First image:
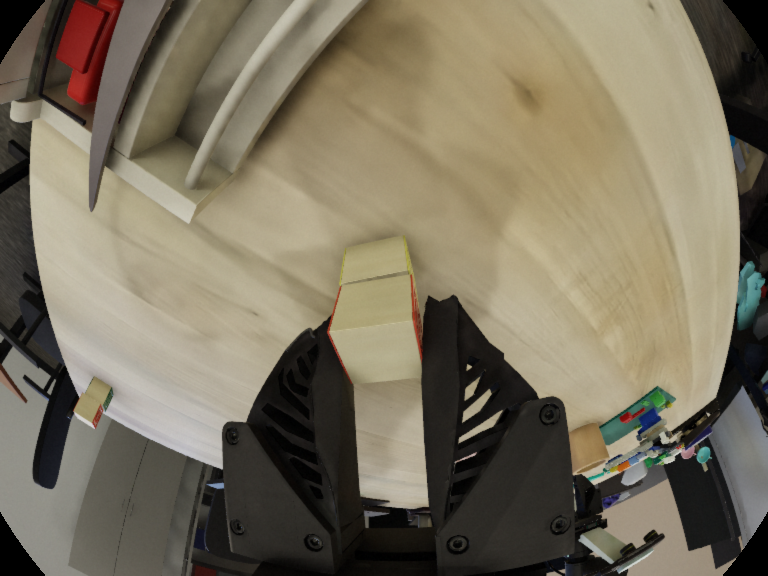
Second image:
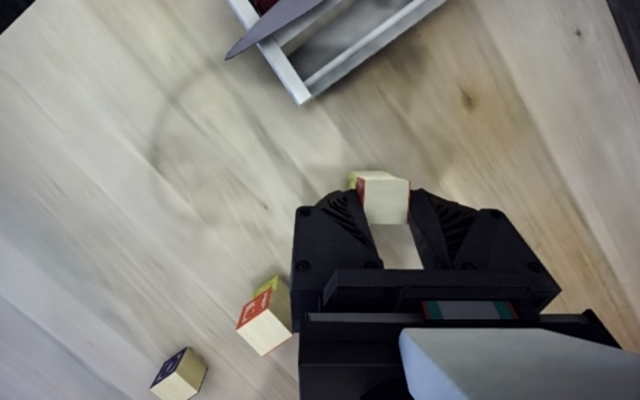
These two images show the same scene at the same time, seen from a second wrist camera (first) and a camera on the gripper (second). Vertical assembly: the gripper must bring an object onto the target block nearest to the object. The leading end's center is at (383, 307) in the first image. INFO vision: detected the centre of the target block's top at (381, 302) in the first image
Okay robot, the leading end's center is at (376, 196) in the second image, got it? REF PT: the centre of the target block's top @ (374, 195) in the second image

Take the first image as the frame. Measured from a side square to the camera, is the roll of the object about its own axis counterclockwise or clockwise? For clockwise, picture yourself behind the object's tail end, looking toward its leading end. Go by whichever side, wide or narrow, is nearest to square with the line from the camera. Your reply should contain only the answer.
counterclockwise
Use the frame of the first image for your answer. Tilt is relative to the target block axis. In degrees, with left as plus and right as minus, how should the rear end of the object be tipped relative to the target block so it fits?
-3°
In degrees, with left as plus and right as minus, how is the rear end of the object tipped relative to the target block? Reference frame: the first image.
+3°
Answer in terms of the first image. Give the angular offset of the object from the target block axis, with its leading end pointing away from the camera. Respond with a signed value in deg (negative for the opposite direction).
6
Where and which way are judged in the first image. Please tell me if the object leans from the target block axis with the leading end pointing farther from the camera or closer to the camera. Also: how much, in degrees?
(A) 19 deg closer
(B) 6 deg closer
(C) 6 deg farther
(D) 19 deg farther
C
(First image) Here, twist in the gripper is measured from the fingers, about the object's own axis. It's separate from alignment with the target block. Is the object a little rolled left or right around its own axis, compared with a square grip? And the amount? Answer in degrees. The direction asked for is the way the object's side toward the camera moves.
0 deg
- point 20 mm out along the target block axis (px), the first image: (382, 336)
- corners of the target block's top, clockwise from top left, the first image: (338, 283), (409, 269), (421, 318), (358, 329)
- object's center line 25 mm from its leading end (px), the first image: (379, 348)
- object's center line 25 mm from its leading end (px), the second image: (384, 201)
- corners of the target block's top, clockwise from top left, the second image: (355, 176), (395, 176), (392, 213), (353, 214)
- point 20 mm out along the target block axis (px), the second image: (381, 202)
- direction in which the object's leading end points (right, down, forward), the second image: [-0.03, -0.14, 0.99]
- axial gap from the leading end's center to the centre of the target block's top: 0.38 cm
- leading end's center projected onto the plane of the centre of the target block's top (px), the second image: (374, 195)
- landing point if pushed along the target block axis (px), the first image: (382, 301)
